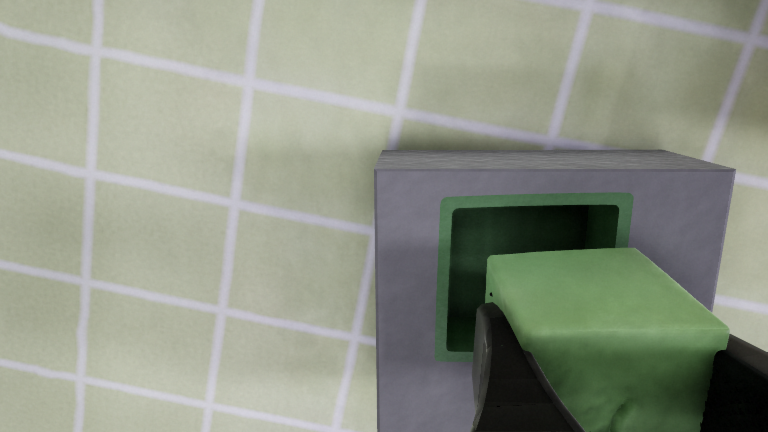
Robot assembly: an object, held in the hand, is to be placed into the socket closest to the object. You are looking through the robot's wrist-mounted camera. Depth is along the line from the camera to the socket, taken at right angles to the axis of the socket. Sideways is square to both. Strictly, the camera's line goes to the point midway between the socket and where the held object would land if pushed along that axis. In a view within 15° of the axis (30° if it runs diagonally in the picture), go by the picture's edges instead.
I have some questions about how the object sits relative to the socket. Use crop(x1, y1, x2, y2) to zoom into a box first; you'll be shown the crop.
crop(340, 42, 730, 432)
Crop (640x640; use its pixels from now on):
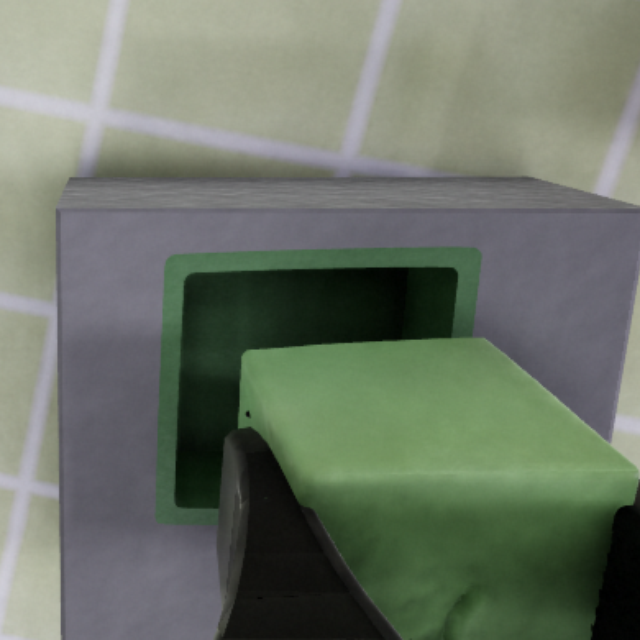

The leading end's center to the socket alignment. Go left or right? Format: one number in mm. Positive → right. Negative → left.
-1.3

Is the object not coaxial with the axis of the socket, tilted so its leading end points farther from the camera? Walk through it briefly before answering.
If it were straight, the object would be seen about 29° from end-on
It's seen about 33° from end-on
Its rear end leans 33 - 29 = 4° farther from the camera, so its leading end points closer to the camera
Final answer: No

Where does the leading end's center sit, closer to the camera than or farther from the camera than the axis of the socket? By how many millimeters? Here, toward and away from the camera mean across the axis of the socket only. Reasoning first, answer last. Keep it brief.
Leading end at [355, 450], socket at [309, 393]
Gap along the axis ≈ 6.3 mm
Pushed straight in, it lands at [344, 432]
Its miss has a component of 51.3 px farther from the camera
Scale that way ≈ 6.04 px/mm
Offset = 51.3 / 6.04 = 8.5 mm
Final answer: Farther, 8.5 mm

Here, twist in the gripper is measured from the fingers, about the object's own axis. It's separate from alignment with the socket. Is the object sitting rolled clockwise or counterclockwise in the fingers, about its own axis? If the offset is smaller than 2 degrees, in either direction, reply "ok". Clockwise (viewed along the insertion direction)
ok

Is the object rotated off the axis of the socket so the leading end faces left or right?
Left

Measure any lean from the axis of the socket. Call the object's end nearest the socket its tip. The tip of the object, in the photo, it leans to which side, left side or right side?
left

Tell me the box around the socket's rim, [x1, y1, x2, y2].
[174, 265, 459, 513]

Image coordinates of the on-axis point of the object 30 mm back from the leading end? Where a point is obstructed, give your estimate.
[441, 577]

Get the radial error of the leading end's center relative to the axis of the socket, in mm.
8.6 mm
